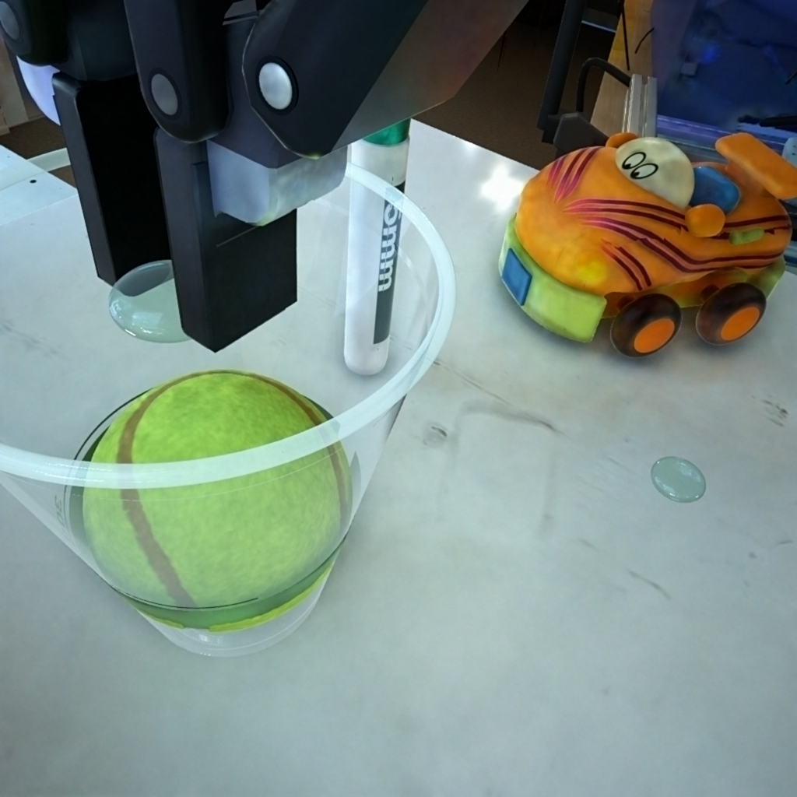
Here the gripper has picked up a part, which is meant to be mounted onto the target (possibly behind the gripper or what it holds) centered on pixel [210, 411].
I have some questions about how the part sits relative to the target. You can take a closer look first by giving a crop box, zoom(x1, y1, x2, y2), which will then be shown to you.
zoom(70, 210, 360, 500)
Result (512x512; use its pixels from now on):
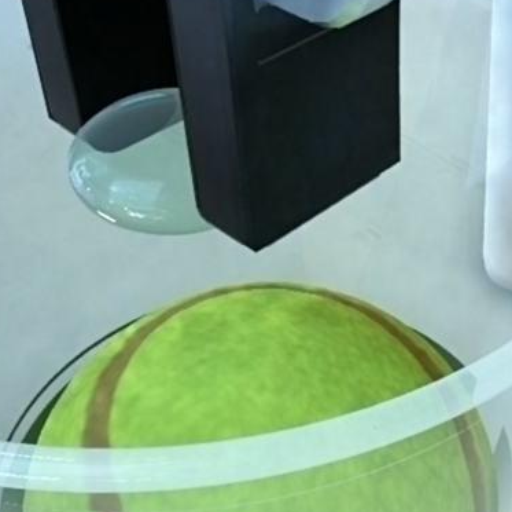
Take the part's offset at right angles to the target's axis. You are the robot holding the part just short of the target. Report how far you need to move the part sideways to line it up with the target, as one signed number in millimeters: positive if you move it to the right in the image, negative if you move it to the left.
+3.7 mm
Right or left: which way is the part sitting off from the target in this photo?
left
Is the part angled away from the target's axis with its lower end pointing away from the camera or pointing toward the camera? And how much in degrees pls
toward, 1°
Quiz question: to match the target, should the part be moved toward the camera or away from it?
Away from it
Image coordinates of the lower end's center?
(180, 183)
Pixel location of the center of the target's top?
(247, 355)
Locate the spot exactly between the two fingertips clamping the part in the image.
(227, 145)
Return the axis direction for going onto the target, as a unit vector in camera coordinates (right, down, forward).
[-0.09, 0.69, 0.72]
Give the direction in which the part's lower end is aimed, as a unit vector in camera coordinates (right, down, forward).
[-0.11, 0.70, 0.70]
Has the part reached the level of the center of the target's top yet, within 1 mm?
no
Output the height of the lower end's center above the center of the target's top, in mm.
28.9 mm
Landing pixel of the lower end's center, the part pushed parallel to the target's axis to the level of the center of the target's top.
(217, 368)
